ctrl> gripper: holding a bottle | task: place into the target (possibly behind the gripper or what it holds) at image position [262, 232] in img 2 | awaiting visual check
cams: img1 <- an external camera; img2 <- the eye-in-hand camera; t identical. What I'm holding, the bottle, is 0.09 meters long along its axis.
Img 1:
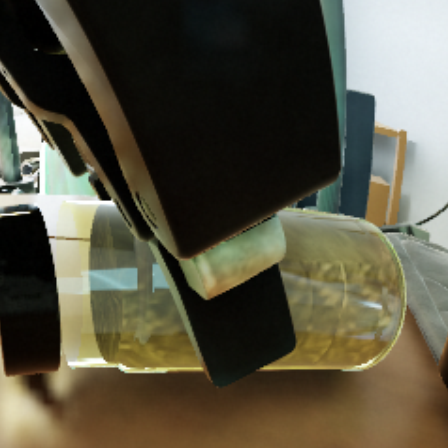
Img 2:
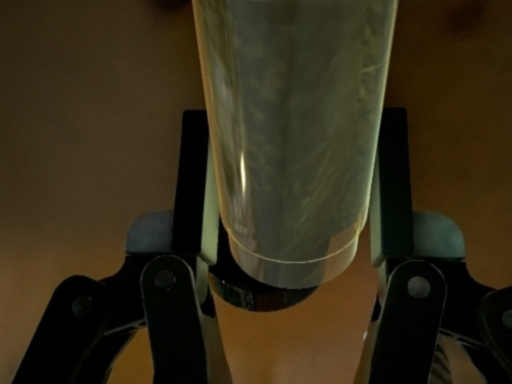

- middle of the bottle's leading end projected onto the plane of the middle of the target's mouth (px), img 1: [51, 285]
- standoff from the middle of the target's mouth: 3.8 mm
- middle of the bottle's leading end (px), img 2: [292, 236]
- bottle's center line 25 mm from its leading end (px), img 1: [167, 283]
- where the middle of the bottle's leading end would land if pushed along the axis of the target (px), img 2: [293, 244]
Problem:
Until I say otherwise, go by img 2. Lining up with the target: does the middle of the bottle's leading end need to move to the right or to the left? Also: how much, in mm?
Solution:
9.4 mm left
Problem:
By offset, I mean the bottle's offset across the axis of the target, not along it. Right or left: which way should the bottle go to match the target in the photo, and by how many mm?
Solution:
Left, 9.4 mm
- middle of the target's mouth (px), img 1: [46, 287]
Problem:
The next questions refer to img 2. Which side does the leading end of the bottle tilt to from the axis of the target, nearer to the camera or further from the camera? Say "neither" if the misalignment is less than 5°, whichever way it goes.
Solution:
neither
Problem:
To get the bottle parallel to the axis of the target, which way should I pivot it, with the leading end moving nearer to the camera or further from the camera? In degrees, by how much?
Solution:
4° further
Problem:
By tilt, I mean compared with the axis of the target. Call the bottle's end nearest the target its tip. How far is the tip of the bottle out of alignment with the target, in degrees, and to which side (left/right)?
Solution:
2 degrees, left
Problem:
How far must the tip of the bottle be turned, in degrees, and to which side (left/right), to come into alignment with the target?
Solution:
2 degrees, right
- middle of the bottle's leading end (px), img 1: [67, 284]
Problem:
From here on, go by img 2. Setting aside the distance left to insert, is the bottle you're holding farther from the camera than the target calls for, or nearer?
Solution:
Nearer
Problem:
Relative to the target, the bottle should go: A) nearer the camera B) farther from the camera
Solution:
B
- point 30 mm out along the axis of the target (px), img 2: [254, 165]
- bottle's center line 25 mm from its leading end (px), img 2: [293, 176]
